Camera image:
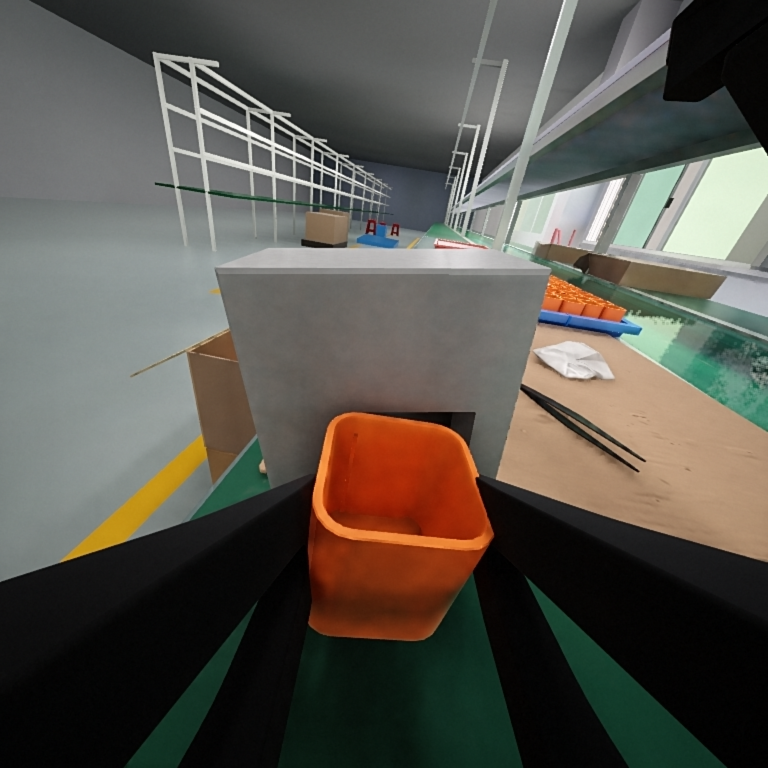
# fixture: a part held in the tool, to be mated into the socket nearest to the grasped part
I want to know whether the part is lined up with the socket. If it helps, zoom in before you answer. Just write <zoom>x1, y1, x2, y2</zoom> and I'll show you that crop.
<zoom>200, 340, 520, 660</zoom>
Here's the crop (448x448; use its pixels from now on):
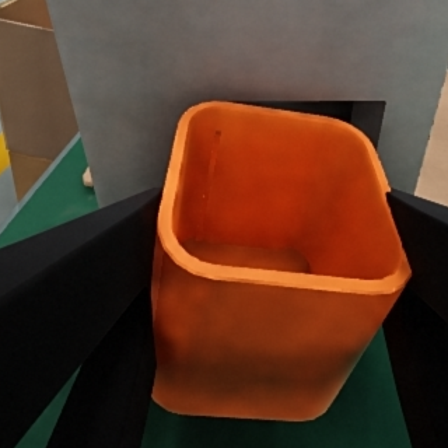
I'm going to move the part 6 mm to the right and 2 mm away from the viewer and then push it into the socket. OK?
No. Twist the part 11 degrees anticlockwise, as seen from its tail end. Then make that move, and slide it straight in.
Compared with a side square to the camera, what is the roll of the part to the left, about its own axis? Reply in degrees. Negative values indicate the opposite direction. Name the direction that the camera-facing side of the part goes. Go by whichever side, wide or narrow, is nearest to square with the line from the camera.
-13
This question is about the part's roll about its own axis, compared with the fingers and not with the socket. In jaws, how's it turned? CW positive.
+11°
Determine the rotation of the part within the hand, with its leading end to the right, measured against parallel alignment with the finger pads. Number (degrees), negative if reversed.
-1
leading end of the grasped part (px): (257, 180)
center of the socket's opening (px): (289, 176)
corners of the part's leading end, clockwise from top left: (202, 96), (349, 118), (301, 246), (180, 233)
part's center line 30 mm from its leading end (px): (263, 348)
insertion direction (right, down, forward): [-0.02, -0.50, 0.87]
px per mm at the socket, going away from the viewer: 3.7
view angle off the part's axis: 45 degrees
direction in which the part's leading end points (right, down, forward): [-0.02, -0.49, 0.87]
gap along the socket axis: 2 mm
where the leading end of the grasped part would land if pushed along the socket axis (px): (257, 171)
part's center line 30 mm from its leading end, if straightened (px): (262, 349)
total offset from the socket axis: 7 mm
